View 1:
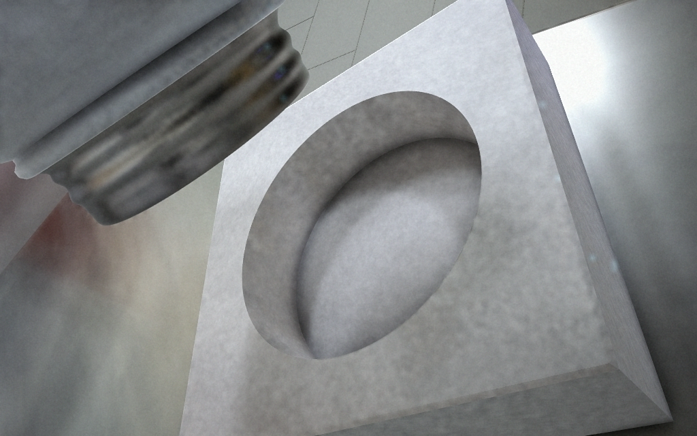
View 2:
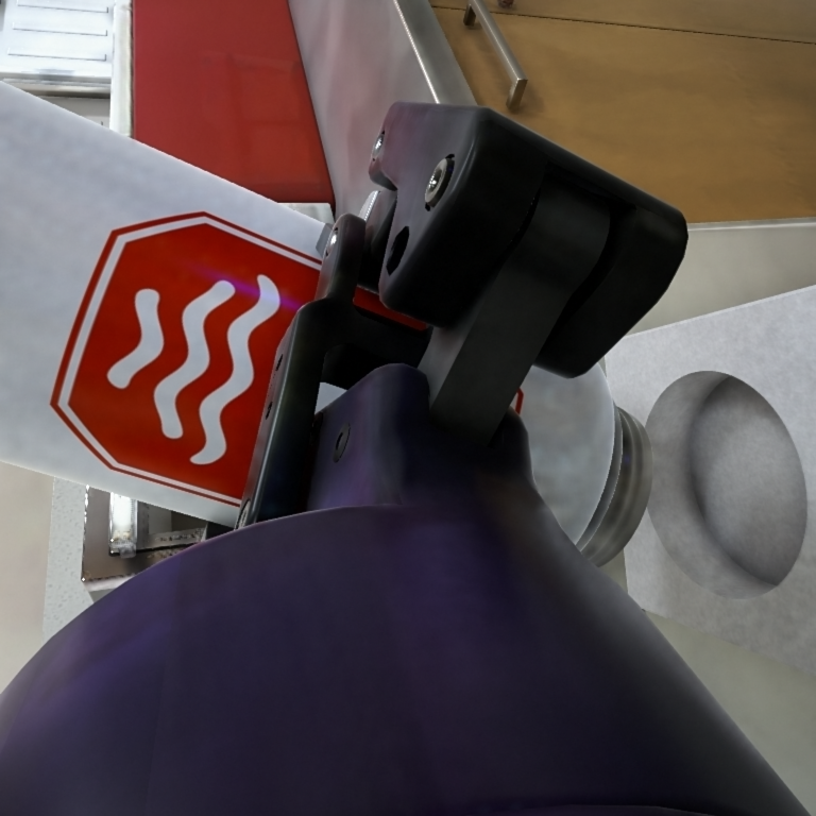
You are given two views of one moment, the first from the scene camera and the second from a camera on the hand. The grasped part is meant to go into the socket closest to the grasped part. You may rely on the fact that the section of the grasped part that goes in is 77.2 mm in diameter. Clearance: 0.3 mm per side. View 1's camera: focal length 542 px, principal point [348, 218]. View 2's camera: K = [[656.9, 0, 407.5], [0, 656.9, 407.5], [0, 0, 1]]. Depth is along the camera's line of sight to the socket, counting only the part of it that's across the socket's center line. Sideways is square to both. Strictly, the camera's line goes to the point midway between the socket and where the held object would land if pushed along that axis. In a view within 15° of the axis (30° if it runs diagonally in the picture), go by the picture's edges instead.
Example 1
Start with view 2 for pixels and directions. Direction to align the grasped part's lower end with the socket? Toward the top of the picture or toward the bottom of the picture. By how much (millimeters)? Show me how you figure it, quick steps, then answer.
Leading end at [595, 489], socket at [710, 483]
Gap along the axis ≈ 38.8 mm
Pushed straight in, it lands at [690, 477]
Its miss has a component of 7.9 px toward the top of the picture
Scale that way ≈ 2.88 px/mm
Offset = 7.9 / 2.88 = 2.7 mm
Answer: Down, 2.7 mm

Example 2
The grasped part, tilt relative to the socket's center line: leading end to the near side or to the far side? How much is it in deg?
Far side, 6 degrees

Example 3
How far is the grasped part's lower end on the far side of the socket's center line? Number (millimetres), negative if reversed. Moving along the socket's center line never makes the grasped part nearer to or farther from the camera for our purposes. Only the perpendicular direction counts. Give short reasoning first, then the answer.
View 2: leading end at [595, 489], socket at [710, 483]
View 1: leading end at [206, 145], socket at [345, 212]
Let g be the gap along the axis, d the offset away from view 2's camera, and s the offset downward in view 2
s ≈ -2.7 mm
In view 2 it looks 36.0 mm out along the axis: 0.77 g + 0.64 d = 36.0
In view 1 it looks 6.7 mm across the axis (down is positive): 0.85 d + 0.53 s = 6.7
Solving: g = 38.8 mm, d = 9.6 mm
Answer: 9.6

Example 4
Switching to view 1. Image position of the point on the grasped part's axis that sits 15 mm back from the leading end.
[163, 89]

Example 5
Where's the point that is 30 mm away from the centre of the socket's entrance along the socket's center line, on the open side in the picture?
[264, 152]

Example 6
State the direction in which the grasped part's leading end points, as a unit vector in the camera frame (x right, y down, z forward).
[0.52, 0.76, 0.38]

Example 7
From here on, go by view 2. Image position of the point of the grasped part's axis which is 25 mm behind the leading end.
[533, 467]

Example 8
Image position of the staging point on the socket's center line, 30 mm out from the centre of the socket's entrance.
[635, 493]

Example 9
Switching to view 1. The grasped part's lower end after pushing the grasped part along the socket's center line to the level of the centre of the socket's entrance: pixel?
[317, 222]
